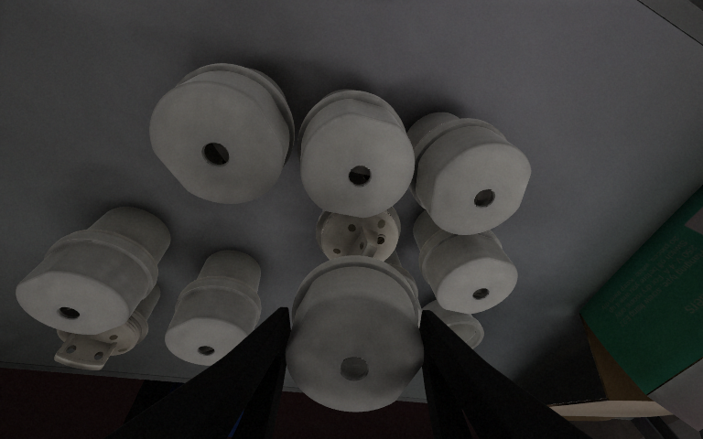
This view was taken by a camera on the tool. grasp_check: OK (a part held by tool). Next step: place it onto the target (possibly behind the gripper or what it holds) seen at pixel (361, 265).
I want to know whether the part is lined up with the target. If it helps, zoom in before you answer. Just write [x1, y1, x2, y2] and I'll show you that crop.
[240, 209, 470, 439]
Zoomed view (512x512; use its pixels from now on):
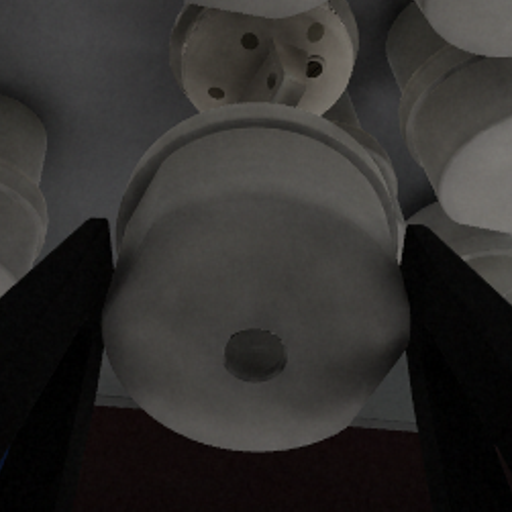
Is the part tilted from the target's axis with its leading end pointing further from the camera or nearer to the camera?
further
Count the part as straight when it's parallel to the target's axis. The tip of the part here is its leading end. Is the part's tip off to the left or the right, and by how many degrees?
The right, 4°
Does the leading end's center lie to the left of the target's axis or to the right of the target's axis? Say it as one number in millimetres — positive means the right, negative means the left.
-6
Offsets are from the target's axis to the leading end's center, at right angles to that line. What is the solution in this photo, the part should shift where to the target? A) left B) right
B
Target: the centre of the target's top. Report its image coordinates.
(270,124)
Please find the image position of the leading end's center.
(256,226)
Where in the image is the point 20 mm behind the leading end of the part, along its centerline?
(255,300)
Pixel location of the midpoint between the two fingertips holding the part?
(256,250)
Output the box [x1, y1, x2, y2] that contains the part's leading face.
[121, 101, 392, 338]
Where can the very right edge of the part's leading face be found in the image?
(392,211)
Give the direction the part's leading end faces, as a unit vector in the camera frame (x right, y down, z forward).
[0.02, -0.28, 0.96]
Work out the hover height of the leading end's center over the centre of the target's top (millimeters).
27
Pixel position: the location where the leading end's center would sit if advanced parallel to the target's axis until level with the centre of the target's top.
(243,127)
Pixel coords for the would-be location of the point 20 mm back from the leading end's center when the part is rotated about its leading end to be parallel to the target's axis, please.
(269,328)
